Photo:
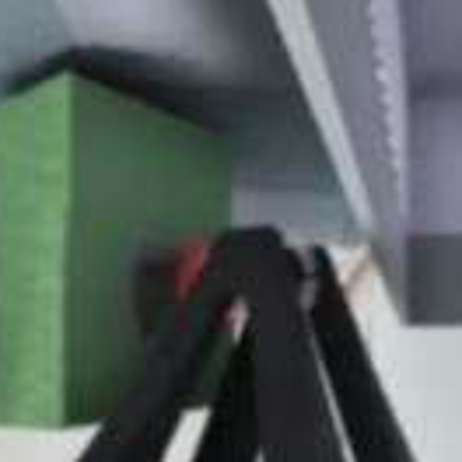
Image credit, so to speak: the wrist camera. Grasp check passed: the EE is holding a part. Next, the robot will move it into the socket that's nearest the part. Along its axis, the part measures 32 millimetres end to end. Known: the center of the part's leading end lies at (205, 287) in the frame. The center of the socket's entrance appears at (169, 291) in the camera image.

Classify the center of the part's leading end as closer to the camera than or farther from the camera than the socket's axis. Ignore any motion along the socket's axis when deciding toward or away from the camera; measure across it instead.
Closer
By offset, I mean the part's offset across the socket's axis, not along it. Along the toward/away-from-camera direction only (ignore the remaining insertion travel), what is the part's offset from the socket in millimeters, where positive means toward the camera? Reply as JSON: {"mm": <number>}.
{"mm": 6.2}
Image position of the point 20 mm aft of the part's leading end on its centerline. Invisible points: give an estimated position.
(269, 279)
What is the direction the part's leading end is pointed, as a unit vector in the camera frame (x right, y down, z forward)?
[-0.83, 0.10, 0.54]
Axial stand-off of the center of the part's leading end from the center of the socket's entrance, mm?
19.6 mm
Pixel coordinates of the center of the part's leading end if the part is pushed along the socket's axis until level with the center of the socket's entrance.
(152, 294)
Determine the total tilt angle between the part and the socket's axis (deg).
0
